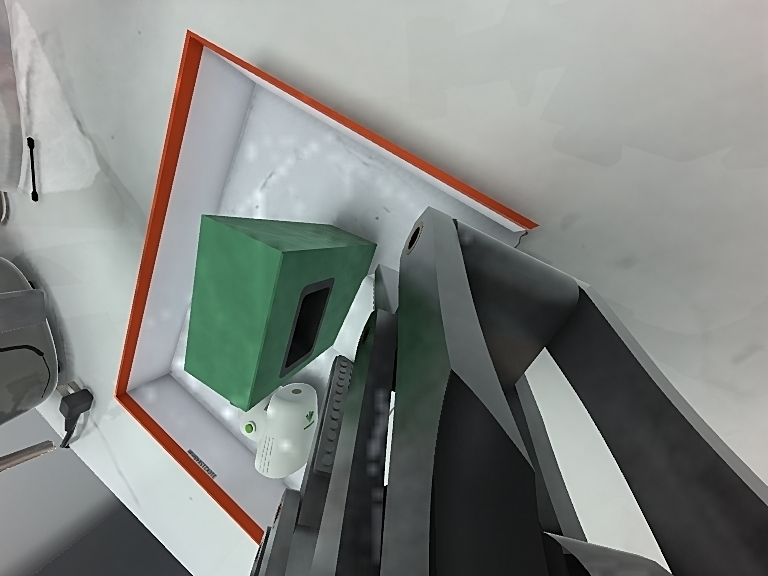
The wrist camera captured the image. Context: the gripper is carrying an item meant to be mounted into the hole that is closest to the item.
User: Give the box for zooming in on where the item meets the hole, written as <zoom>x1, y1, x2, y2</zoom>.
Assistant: <zoom>240, 200, 470, 430</zoom>
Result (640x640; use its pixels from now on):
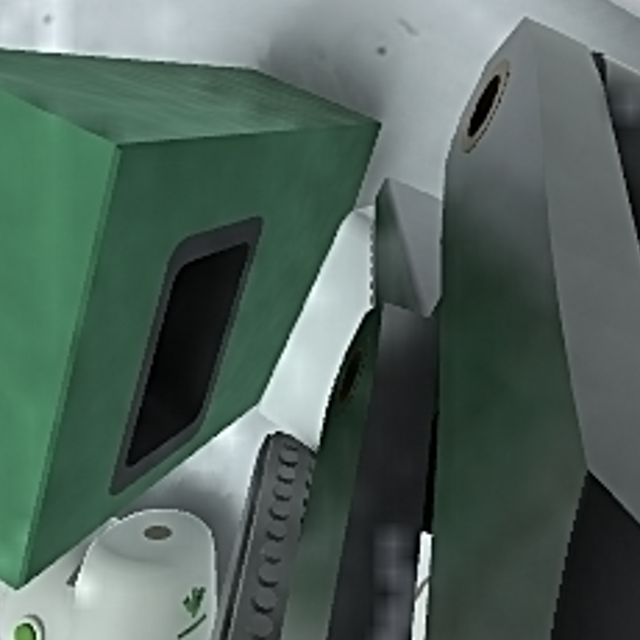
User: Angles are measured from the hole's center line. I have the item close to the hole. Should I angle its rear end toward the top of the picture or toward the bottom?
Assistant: Top
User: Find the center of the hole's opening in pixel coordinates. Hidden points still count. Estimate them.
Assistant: (189, 352)
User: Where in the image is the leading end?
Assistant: (325, 302)
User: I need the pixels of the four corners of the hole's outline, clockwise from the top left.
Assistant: (177, 265), (252, 239), (199, 418), (122, 473)
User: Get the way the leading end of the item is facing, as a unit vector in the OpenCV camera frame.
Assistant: [-0.84, -0.49, 0.22]
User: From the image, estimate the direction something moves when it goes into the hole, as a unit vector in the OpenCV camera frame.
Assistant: [-0.89, -0.40, 0.23]
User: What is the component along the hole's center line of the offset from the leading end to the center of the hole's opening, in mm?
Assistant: 19.8
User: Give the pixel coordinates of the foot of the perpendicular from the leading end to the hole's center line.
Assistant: (279, 401)
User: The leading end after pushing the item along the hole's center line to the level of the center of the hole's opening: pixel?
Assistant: (234, 257)
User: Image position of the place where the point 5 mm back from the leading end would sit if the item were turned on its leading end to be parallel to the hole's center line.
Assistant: (349, 314)
